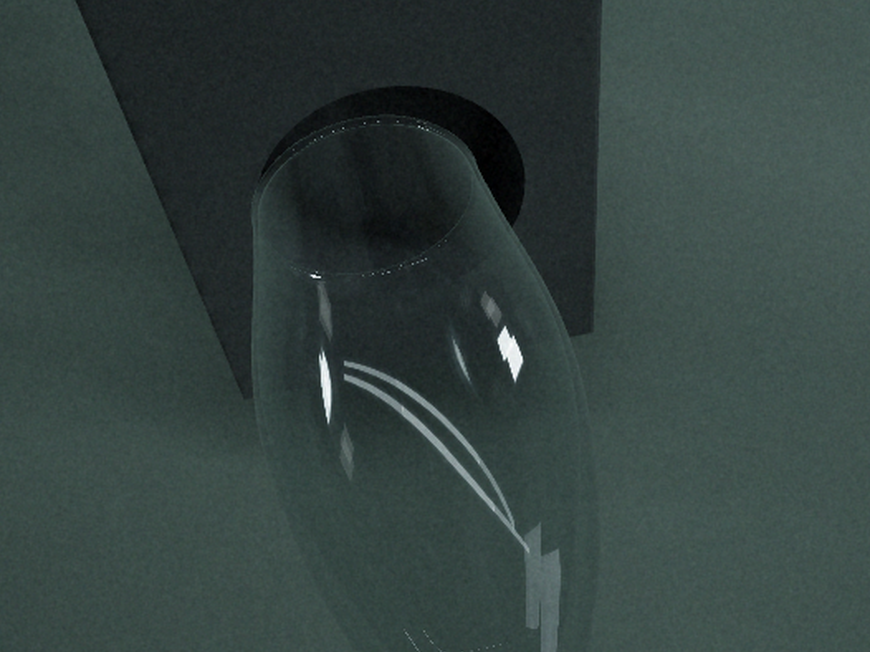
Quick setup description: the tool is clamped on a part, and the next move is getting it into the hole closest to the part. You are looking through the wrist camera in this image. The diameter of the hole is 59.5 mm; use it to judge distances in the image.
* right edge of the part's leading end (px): (479, 176)
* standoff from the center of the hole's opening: 4.4 mm
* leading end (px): (366, 202)
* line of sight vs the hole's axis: 40 deg
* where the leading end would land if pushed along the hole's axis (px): (364, 189)
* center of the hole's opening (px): (392, 203)
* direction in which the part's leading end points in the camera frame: [-0.20, -0.76, 0.61]

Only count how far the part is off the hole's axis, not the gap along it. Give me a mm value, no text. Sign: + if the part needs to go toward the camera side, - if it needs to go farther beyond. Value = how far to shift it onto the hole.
-5.2

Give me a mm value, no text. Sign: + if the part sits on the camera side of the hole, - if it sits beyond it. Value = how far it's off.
5.2
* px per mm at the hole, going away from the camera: 3.5
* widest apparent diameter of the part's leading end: 231 px
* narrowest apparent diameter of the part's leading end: 157 px
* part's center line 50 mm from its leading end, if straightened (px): (398, 385)
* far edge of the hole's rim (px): (408, 295)

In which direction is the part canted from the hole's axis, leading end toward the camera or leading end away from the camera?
toward

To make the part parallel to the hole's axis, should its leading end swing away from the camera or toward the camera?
away

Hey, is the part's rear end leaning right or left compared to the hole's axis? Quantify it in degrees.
right, 3 deg
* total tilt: 9 deg
